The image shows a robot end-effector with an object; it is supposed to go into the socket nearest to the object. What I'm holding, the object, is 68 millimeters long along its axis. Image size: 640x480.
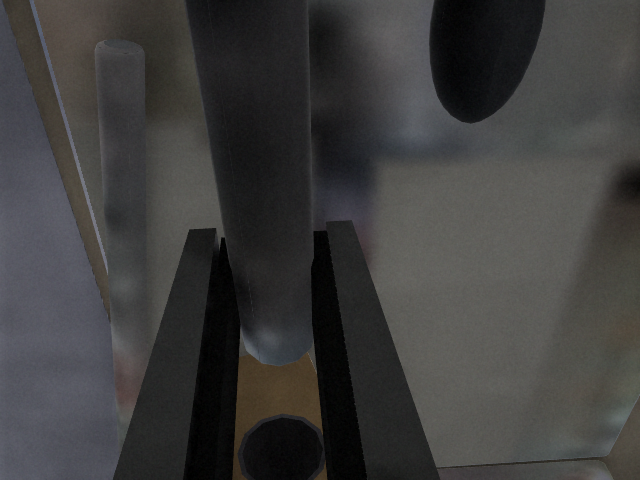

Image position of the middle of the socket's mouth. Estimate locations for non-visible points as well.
[282, 451]

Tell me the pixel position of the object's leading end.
[279, 339]

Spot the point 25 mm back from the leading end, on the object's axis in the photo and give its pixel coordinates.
[268, 225]

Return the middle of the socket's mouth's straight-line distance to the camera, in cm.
12.0 cm

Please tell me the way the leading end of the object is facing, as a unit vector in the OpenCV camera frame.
[0.01, 0.73, 0.68]

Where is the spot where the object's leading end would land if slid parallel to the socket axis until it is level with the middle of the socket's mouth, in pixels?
[288, 461]

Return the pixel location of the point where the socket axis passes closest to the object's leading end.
[272, 329]

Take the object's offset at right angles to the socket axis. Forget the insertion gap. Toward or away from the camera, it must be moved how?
Away from the camera

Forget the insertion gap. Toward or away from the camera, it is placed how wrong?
Too much toward the camera

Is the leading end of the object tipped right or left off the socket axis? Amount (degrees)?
0.9 degrees right

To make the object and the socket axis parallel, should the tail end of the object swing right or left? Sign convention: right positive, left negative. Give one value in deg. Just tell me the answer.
0.9

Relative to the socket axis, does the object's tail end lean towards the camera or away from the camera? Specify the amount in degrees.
7.9 degrees towards

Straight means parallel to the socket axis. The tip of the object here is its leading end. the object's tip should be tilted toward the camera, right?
yes
